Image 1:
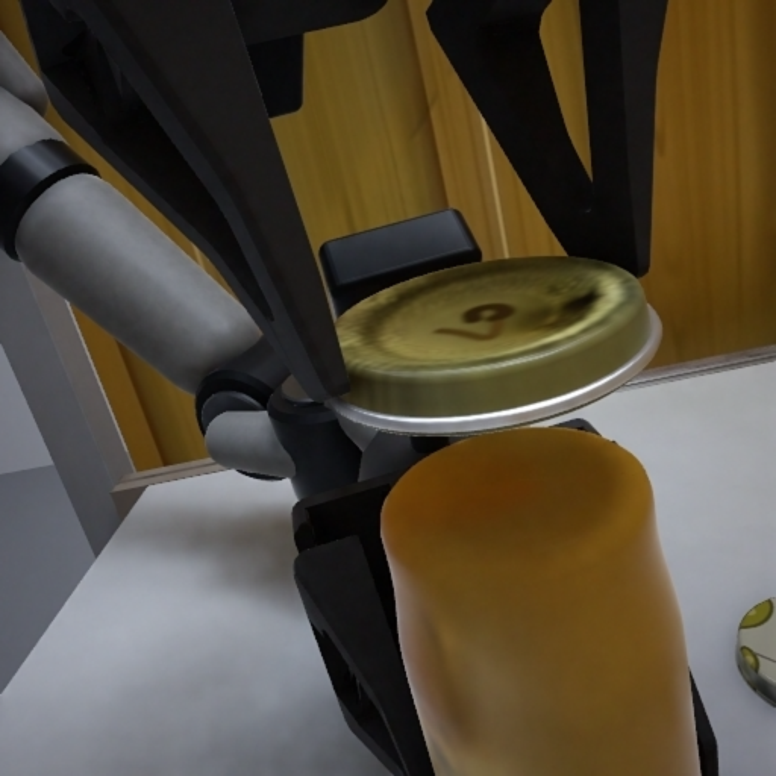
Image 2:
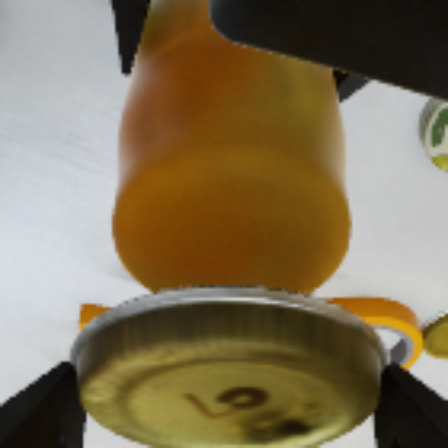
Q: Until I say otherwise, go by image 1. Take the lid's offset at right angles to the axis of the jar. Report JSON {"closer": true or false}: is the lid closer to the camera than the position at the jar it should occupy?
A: {"closer": true}

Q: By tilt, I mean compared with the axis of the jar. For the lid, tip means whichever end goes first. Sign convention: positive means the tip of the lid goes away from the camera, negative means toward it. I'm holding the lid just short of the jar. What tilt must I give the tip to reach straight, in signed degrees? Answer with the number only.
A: -4
